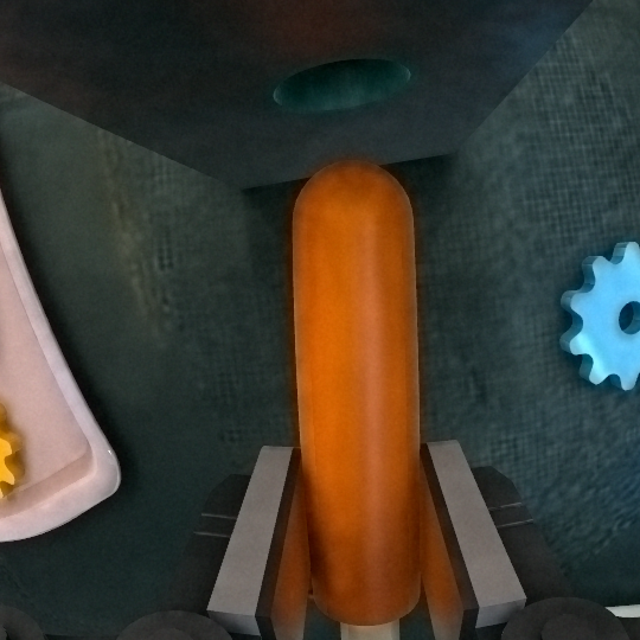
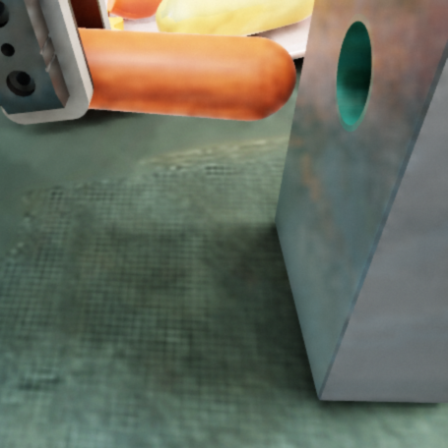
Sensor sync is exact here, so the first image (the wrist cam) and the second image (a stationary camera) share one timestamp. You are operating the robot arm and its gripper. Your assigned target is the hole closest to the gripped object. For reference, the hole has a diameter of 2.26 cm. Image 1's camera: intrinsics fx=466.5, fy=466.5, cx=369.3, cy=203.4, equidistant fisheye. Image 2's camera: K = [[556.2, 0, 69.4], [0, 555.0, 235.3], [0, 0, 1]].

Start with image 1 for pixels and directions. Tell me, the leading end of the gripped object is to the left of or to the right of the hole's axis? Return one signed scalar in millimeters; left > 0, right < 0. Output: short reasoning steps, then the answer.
Leading end at (351, 161), hole at (342, 87)
Gap along the axis ≈ 11.9 mm
Pushed straight in, it lands at (339, 91)
Its miss has a component of 3.0 px left
Scale that way ≈ 6.16 px/mm
Offset = 3.0 / 6.16 = 0.5 mm
Answer: 0.5
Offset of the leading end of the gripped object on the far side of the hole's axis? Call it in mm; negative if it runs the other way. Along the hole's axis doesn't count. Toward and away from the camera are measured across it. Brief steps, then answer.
Image 1: leading end at (351, 161), hole at (342, 87)
Image 2: leading end at (295, 82), hole at (352, 74)
Let g be the gap along the axis, d the offset away from image 1's camera, and s the offset to the right in image 1
s ≈ -0.5 mm
In image 1 it looks 11.7 mm out along the axis: 0.94 g + 0.33 d = 11.7
In image 2 it looks 1.1 mm across the axis (down is positive): 0.87 d + 0.5 s = 1.1
Solving: g = 11.9 mm, d = 1.6 mm
Answer: 1.6
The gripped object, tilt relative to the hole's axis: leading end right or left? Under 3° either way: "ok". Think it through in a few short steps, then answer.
Leading end at (351, 161)
50 mm back along its center line: (360, 470)
If it were straight, that would be at (403, 458)
The difference has a component of 43.2 px left
At about 6.12 px/mm, that's 43.2 / 6.12 = 7.1 mm
Its rear end leans asin(7.1 / 50) = 8° that way, so its leading end points right
Answer: Right
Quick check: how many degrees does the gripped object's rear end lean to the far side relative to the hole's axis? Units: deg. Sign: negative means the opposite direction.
-4
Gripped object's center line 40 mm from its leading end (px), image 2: (124, 71)
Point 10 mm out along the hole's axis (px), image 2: (305, 77)
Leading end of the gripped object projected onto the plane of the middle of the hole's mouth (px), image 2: (350, 79)
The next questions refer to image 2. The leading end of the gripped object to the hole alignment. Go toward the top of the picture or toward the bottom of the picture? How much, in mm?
Up, 1.1 mm
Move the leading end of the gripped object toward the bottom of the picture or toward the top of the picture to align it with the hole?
Up
